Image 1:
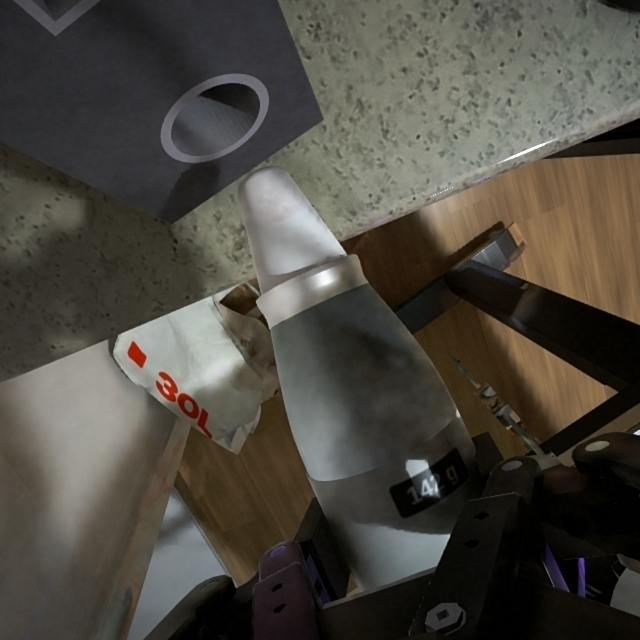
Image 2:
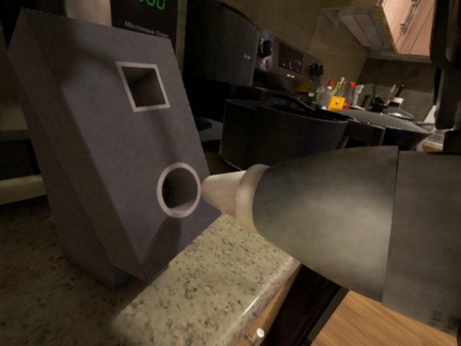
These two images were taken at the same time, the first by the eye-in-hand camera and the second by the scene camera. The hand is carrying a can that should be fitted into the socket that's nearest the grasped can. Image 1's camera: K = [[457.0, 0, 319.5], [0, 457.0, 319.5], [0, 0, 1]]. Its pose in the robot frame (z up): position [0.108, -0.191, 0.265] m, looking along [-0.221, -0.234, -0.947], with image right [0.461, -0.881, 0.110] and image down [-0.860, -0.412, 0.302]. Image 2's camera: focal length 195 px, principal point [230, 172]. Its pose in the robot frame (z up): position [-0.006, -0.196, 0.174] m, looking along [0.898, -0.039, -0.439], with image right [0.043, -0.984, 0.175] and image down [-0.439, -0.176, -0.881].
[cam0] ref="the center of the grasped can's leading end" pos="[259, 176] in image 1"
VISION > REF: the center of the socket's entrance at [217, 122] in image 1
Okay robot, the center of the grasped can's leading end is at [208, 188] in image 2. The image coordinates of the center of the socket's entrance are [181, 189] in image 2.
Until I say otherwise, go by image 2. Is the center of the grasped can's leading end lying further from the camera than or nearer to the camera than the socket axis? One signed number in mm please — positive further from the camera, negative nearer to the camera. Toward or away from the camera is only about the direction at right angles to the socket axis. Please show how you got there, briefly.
Image 2: leading end at [208, 188], socket at [181, 189]
Image 1: leading end at [259, 176], socket at [217, 122]
Let g be the gap along the axis, d the offset away from image 2's camera, and s the offset downward in image 2
s ≈ -0.9 mm
In image 2 it looks 17.7 mm out along the axis: 0.64 g + 0.77 d = 17.7
In image 1 it looks 2.9 mm across the axis (right is positive): 0.95 d - 0.31 s = 2.9
Solving: g = 24.3 mm, d = 2.8 mm
Answer: 2.8

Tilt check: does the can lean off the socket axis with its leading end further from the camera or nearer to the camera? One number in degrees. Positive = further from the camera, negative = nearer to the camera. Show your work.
If it were straight, the can would be seen about 47° from end-on
It's seen about 44° from end-on
Its tail end leans 47 - 44 = 3° nearer to the camera, so its leading end points further from the camera
Answer: 3

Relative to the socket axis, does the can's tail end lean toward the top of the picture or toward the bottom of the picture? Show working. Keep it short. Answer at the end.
Leading end at [208, 188]
50 mm back along its center line: [276, 202]
If it were straight, that would be at [279, 188]
The difference has a component of 13.8 px toward the bottom of the picture
At about 1.97 px/mm, that's 13.8 / 1.97 = 7.0 mm
Its tail end leans asin(7.0 / 50) = 8° that way, so its leading end points toward the top of the picture
Answer: Down
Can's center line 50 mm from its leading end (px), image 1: [322, 313]
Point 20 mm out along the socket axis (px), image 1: [245, 170]
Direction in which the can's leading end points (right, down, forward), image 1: [-0.42, -0.91, 0.02]
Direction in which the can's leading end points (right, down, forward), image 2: [-0.76, -0.09, 0.64]
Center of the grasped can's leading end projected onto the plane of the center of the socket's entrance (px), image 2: [184, 188]
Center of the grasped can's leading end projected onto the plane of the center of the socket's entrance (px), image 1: [224, 117]

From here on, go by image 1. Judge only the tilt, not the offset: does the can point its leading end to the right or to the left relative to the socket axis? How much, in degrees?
Right, 6°

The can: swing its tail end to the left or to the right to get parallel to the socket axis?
Right
